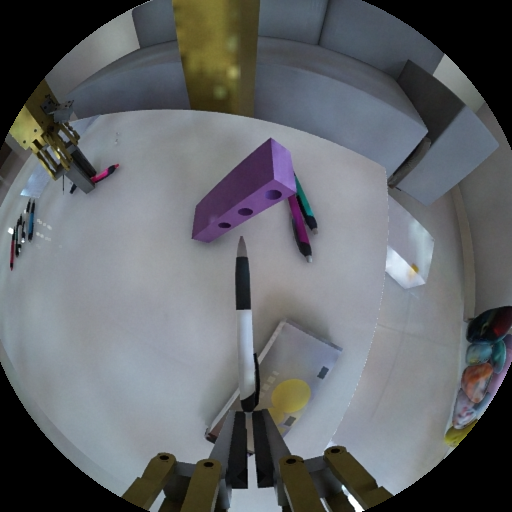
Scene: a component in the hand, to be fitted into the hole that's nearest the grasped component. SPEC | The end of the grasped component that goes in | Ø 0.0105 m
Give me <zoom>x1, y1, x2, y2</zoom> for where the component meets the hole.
<zoom>180, 170, 280, 270</zoom>
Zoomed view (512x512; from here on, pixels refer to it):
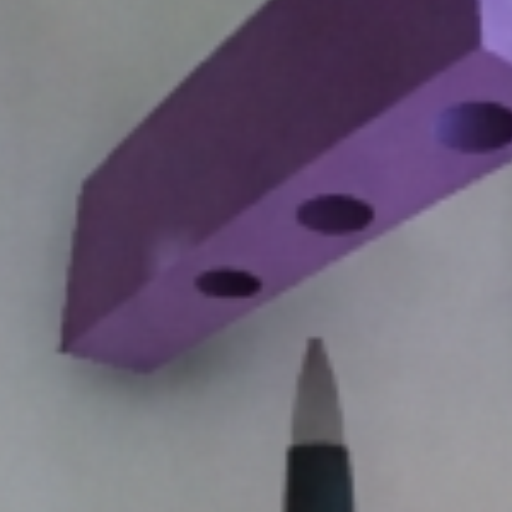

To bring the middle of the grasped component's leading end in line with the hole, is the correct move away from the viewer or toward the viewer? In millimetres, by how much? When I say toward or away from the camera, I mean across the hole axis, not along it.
5.0 mm toward

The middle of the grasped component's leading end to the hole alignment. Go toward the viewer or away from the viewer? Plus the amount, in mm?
5.0 mm toward

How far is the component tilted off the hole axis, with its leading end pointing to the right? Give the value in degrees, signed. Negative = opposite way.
-2

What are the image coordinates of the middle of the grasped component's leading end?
(315, 339)

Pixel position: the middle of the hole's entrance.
(334, 215)

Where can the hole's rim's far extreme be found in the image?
(333, 234)

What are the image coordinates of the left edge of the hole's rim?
(294, 214)

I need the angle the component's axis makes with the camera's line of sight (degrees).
67

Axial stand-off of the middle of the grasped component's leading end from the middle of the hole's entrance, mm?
18.6 mm

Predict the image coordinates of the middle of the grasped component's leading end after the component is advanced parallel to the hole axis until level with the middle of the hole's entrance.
(318, 231)

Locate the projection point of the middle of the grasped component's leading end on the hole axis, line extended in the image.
(332, 326)
